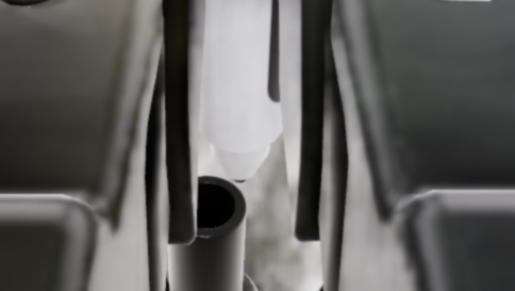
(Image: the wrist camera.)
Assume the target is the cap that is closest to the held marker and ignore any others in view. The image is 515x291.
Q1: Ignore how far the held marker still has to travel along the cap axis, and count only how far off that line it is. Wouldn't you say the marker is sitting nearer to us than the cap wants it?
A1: Yes
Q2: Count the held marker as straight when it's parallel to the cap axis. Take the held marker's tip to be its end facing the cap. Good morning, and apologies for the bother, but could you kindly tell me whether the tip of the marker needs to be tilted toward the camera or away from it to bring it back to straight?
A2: Toward
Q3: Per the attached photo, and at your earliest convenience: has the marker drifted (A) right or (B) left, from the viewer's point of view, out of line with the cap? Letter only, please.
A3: A
